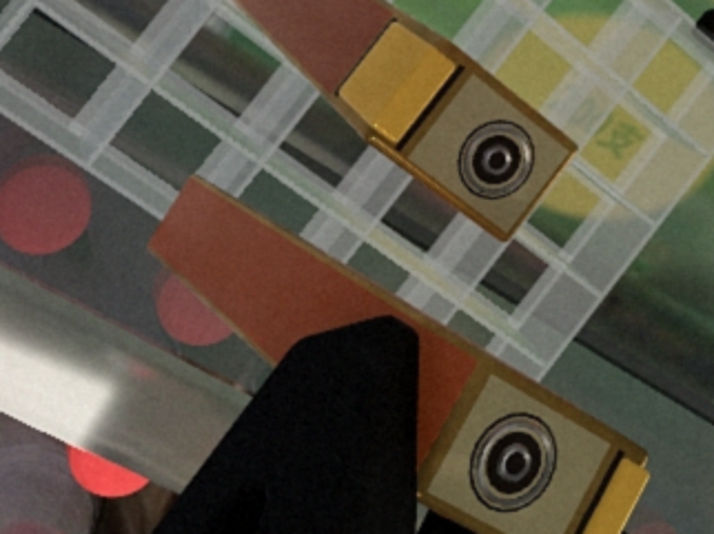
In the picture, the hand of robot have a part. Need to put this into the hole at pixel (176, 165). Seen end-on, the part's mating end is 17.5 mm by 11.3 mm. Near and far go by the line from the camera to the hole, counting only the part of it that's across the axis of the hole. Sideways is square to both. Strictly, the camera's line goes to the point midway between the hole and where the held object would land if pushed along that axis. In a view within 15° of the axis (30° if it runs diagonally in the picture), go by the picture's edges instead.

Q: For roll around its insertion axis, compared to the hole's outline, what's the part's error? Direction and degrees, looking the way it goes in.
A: Counterclockwise 3°

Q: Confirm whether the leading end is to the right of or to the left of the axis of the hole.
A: Right

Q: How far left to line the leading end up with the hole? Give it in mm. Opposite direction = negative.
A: 1.6

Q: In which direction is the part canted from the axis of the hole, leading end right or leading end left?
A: Left

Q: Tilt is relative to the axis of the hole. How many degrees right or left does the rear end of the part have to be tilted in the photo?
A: 10° left.

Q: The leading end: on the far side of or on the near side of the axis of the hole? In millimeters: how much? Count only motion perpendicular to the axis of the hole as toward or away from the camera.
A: Far side, 8.3 mm

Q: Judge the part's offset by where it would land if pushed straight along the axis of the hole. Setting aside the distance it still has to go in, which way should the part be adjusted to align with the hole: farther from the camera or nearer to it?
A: Nearer

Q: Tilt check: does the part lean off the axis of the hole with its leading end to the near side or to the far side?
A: Far side
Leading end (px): [222, 240]
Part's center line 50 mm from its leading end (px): [371, 351]
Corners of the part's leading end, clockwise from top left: [191, 170], [297, 234], [253, 309], [143, 247]
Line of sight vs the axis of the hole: 19°
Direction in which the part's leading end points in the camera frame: [-0.42, -0.05, 0.91]
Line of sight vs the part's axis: 21°
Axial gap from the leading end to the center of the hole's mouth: 11.3 mm
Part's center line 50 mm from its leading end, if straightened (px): [309, 430]
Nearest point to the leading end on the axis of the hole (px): [187, 191]
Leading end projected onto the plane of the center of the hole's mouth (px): [209, 211]
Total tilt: 11°
